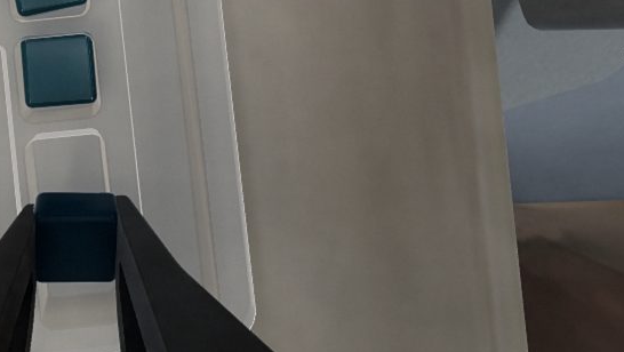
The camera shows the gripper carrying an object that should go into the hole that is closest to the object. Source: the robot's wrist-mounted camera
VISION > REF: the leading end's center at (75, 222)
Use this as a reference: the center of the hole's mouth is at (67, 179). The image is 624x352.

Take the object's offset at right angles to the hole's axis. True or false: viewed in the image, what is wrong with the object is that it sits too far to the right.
True
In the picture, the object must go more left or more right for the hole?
More left
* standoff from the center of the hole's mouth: 6 mm
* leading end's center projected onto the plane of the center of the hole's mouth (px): (75, 213)
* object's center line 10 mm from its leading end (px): (76, 252)
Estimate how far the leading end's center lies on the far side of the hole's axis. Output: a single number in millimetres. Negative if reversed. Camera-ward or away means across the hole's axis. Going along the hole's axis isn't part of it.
9
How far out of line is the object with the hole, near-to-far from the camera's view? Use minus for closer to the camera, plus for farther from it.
+9 mm
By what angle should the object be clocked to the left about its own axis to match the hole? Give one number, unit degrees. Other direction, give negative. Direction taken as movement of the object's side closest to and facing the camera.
7
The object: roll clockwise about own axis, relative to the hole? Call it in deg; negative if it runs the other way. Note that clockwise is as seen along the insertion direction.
7
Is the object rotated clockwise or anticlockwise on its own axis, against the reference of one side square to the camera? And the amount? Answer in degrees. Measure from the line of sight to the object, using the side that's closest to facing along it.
clockwise, 2°
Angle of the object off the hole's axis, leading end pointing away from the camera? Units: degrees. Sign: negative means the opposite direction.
-18
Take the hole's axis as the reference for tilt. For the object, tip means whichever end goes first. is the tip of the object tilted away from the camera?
no
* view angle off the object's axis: 41°
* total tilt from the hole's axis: 18°
